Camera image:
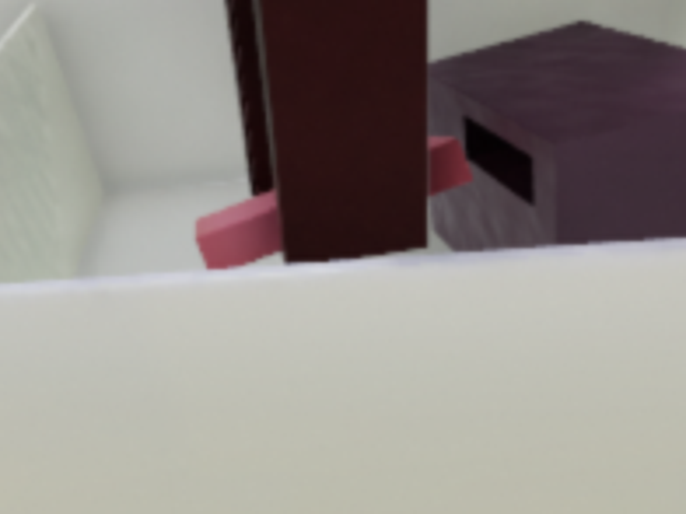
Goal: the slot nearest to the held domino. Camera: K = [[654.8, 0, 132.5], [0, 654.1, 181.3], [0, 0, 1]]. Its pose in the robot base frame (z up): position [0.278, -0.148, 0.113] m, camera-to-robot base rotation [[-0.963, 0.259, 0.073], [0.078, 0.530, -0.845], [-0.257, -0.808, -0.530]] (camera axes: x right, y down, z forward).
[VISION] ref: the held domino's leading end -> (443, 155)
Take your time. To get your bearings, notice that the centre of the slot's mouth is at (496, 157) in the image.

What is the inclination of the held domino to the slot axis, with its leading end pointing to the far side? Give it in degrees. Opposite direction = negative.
-4
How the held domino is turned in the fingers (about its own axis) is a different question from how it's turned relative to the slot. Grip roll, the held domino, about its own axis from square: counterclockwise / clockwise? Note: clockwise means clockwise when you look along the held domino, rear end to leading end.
Counterclockwise
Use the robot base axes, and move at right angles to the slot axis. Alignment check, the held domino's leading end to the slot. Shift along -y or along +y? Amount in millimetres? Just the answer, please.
+y, 1 mm
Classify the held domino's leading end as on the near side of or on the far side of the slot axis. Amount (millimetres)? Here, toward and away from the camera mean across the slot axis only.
Near side, 1 mm
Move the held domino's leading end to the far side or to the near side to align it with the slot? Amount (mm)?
Far side, 1 mm
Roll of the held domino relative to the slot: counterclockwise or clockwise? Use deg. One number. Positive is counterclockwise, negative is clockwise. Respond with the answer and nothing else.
20
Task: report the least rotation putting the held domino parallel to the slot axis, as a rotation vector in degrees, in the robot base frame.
[0, -7, -1]
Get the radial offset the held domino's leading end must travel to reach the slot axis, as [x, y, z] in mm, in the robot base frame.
[0.0, 0.8, -2.9]
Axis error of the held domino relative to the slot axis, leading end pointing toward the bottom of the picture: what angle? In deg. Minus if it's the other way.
-6
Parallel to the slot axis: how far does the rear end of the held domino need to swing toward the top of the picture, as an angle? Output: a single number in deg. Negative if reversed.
6
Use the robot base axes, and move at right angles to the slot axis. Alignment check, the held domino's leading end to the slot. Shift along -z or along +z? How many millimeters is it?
-z, 3 mm
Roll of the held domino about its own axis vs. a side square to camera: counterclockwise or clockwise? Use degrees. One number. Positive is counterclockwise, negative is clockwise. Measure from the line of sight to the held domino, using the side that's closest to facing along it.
-11
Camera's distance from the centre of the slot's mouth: 13.2 cm
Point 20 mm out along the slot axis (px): (383, 187)
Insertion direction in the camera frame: [0.96, -0.26, -0.07]
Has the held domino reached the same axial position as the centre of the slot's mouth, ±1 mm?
No
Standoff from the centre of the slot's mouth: 9 mm
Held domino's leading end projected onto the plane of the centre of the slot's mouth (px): (494, 141)
